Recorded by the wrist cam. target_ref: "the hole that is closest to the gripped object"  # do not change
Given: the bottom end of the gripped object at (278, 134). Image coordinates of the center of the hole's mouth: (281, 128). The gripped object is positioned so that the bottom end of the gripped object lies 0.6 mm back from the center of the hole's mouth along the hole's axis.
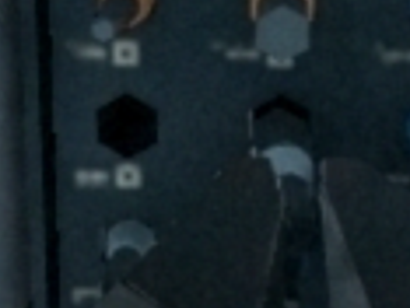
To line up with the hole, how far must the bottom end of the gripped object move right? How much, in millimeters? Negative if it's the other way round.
0
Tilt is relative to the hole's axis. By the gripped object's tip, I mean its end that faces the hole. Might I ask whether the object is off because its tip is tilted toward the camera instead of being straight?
Yes
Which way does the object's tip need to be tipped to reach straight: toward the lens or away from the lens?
Away from the lens, by 5°.
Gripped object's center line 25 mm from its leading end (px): (296, 247)
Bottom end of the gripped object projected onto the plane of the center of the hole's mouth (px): (278, 132)
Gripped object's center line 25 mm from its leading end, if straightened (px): (278, 227)
